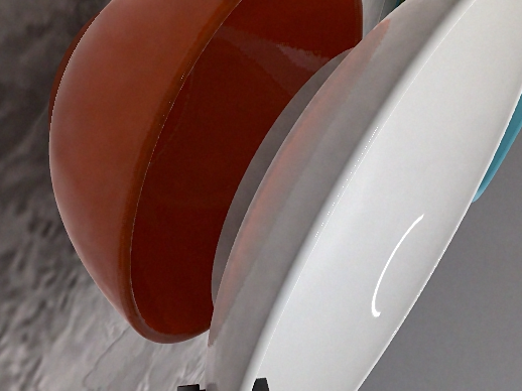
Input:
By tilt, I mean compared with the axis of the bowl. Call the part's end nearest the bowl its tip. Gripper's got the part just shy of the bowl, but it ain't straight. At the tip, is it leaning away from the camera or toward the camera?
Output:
Away
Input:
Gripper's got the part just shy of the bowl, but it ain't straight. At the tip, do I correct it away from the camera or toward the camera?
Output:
Toward
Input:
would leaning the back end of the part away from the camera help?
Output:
yes
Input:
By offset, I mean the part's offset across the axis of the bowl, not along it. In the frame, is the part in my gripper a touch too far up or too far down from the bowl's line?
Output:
down
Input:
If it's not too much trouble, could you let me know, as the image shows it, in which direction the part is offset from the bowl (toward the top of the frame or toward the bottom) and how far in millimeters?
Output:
Toward the bottom of the frame, 2.6 mm
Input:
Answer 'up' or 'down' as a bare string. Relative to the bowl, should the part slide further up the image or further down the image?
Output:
up
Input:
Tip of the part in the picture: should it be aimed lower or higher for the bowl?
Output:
lower
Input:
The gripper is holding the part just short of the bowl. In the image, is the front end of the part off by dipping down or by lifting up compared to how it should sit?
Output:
up
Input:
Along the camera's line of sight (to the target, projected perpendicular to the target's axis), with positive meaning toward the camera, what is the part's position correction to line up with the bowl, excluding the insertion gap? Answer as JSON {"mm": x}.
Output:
{"mm": 7.9}
